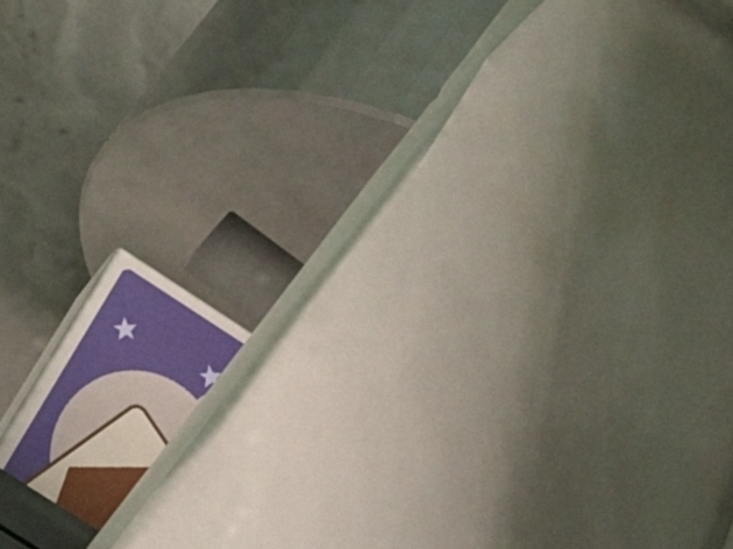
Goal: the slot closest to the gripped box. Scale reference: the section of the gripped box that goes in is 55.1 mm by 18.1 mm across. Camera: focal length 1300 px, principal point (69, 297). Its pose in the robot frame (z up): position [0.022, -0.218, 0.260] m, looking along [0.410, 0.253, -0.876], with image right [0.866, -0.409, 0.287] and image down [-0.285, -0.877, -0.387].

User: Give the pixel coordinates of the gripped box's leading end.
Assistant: (272, 383)
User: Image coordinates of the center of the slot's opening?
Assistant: (360, 356)
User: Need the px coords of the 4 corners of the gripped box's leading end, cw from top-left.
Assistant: (119, 241), (482, 479), (409, 510), (78, 294)
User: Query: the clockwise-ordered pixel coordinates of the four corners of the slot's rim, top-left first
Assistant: (231, 209), (557, 453), (478, 489), (180, 266)
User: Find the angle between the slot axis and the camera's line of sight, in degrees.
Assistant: 56°
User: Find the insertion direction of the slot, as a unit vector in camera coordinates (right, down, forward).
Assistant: [0.52, -0.70, 0.48]
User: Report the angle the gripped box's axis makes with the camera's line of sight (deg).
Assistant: 61°
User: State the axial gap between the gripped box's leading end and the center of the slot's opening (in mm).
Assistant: 17.9 mm
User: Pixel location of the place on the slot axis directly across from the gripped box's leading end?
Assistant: (306, 449)
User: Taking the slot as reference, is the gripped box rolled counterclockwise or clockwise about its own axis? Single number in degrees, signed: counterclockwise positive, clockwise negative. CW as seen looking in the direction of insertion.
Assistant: 0
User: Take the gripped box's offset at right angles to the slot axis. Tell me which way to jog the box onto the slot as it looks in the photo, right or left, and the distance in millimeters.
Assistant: Right, 8.4 millimeters
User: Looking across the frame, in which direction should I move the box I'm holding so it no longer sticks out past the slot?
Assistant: To the right.
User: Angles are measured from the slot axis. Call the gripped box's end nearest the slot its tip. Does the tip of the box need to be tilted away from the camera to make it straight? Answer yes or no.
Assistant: yes
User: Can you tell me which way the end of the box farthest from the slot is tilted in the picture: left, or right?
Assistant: Right
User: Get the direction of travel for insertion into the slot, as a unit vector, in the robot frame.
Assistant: [0.85, 0.52, 0.00]
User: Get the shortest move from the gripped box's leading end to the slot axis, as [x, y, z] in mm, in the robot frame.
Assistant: [5.5, -8.9, -8.8]
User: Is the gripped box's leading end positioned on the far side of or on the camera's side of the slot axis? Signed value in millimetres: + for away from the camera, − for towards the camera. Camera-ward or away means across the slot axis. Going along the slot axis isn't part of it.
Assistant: -10.9
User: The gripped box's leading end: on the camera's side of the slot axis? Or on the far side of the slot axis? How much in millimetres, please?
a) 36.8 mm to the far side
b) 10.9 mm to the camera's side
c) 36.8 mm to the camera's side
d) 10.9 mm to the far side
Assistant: b
